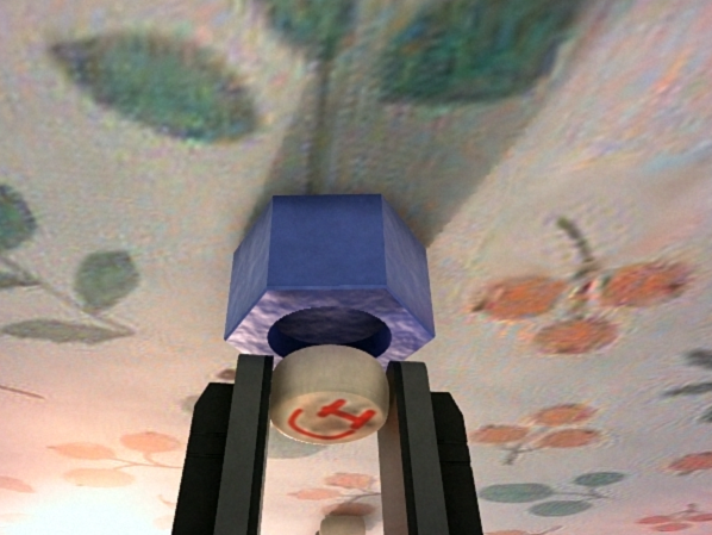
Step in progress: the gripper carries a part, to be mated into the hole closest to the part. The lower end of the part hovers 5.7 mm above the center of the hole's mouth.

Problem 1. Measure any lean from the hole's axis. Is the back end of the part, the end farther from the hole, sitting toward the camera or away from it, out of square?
Toward the camera

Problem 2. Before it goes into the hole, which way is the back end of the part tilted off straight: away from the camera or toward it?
The back end is tilted 6° toward the camera.

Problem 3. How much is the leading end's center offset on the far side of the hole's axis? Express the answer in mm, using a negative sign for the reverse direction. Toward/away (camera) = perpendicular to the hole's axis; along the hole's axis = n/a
4

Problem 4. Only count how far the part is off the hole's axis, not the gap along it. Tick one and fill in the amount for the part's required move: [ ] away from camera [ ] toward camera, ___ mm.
Toward camera, 4 mm
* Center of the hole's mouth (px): (329, 340)
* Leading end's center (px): (328, 375)
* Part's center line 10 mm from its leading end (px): (329, 418)
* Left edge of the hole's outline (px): (267, 339)
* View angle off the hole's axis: 60°
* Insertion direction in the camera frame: [-0.01, -0.81, 0.58]
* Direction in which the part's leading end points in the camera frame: [-0.03, -0.75, 0.67]
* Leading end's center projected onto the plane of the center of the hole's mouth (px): (328, 350)
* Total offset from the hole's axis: 4 mm
